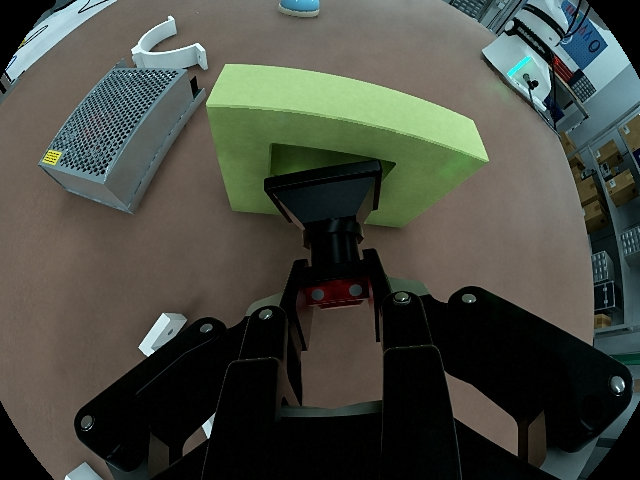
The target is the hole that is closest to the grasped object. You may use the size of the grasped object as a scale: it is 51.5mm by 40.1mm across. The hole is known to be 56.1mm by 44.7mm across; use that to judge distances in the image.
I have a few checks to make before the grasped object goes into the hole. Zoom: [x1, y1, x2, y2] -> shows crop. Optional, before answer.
[190, 110, 430, 350]
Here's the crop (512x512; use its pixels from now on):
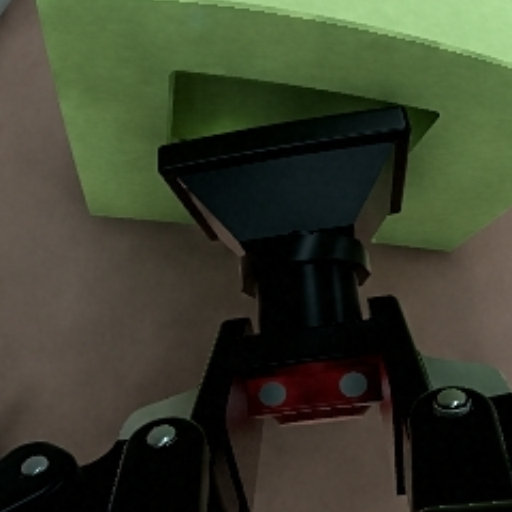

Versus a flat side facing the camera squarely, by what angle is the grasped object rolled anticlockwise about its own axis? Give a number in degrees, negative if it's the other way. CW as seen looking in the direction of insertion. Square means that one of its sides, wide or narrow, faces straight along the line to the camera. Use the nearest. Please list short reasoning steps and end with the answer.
Across its leading end, its midline runs from [185, 186] to [401, 152]
Square to the camera, that would run from [183, 183] to [400, 156]
So it's rolled about 4° anticlockwise
=> 4

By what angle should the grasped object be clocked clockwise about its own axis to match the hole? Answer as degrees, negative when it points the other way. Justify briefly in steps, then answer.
Across its leading end, its midline runs from [185, 186] to [401, 152]
Matched to the hole, that would run from [179, 167] to [392, 172]
So it's rolled about 21° anticlockwise
=> 21

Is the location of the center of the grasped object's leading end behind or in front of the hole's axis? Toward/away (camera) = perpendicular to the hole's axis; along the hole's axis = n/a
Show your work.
Leading end at [291, 168], hole at [288, 146]
Gap along the axis ≈ 4.1 mm
Pushed straight in, it lands at [291, 153]
Its miss has a component of 6.6 px away from the viewer
Scale that way ≈ 2.26 px/mm
Offset = 6.6 / 2.26 = 2.9 mm
=> Behind

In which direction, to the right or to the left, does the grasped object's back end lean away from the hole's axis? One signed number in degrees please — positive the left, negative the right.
-7

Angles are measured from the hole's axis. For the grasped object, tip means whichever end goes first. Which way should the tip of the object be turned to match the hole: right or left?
Right
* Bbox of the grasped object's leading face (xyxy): [155, 101, 405, 219]
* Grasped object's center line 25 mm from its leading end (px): [303, 269]
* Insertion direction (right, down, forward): [0.02, -0.95, 0.31]
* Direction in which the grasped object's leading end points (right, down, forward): [-0.10, -0.94, 0.32]
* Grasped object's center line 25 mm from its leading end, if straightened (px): [290, 270]
